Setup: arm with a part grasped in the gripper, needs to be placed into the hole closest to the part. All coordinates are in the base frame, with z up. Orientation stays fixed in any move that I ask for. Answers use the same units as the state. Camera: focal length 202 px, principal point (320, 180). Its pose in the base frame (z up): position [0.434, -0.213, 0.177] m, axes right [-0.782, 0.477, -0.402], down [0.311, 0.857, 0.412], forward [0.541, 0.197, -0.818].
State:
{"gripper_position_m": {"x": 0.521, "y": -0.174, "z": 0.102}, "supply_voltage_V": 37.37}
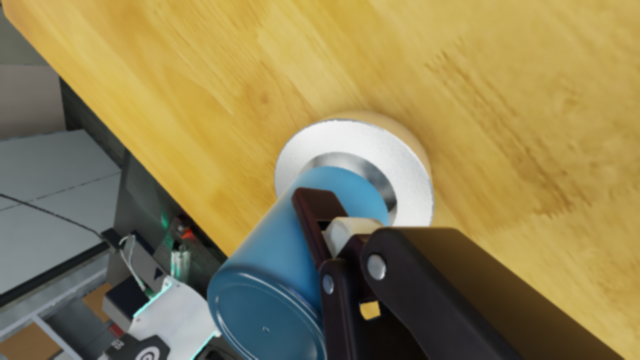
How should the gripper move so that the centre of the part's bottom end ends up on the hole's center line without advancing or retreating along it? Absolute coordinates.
{"x": 0.517, "y": -0.178, "z": 0.102}

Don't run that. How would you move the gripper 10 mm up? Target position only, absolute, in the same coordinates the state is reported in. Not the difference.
{"x": 0.521, "y": -0.174, "z": 0.112}
